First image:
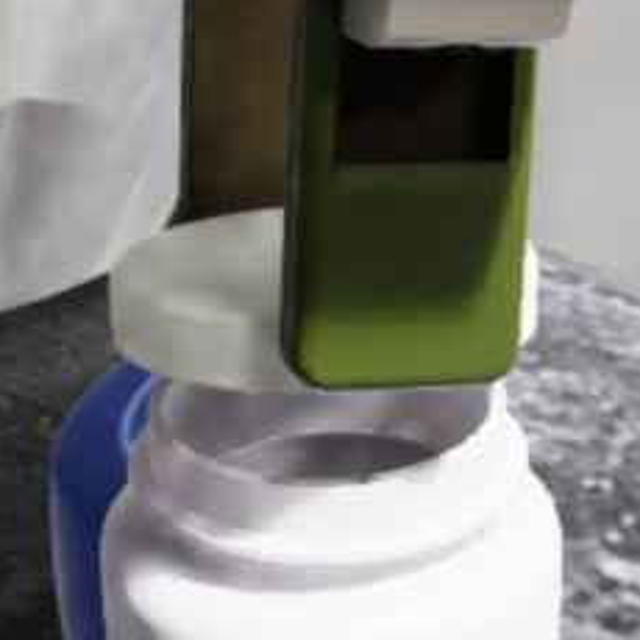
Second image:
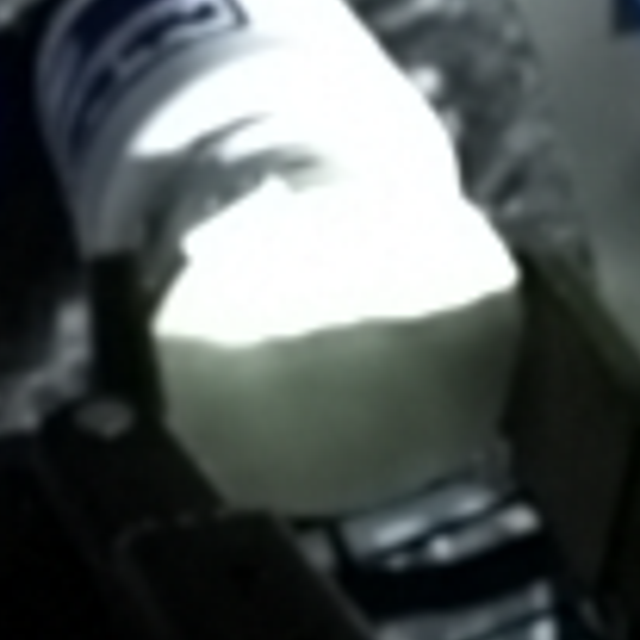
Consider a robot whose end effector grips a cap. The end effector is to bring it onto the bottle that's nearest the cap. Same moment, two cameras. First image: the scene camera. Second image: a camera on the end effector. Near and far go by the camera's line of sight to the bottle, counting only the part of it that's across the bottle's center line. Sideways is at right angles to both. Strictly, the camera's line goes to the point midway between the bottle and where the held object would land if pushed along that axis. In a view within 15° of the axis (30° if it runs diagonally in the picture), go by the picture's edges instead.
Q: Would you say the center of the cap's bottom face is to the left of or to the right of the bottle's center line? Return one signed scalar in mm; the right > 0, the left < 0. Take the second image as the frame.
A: -0.4
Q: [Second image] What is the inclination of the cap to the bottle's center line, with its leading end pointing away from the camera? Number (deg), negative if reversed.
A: 5
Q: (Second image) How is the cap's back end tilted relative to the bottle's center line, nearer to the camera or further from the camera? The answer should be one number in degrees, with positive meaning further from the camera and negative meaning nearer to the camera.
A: -5
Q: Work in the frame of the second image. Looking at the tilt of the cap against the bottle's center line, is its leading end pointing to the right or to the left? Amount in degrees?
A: 6° right
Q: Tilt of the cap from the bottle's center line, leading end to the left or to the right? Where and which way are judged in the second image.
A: Right
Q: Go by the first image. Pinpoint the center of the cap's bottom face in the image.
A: (325, 326)
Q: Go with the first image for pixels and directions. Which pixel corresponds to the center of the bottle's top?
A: (327, 398)
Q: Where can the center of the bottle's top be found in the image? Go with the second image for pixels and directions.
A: (311, 294)
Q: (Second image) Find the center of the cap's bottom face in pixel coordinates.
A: (327, 330)
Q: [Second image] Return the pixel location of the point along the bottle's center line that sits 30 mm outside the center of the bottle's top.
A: (396, 451)
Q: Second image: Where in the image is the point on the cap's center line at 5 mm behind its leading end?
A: (335, 355)
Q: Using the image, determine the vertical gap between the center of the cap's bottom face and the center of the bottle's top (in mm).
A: 7.9
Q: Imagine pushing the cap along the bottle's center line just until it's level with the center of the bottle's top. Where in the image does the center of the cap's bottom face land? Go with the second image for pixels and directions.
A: (307, 293)
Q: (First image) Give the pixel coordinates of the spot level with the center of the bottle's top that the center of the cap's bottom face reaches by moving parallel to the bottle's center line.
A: (327, 395)
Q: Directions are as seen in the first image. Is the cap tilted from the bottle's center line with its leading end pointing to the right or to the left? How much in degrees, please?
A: 1° right
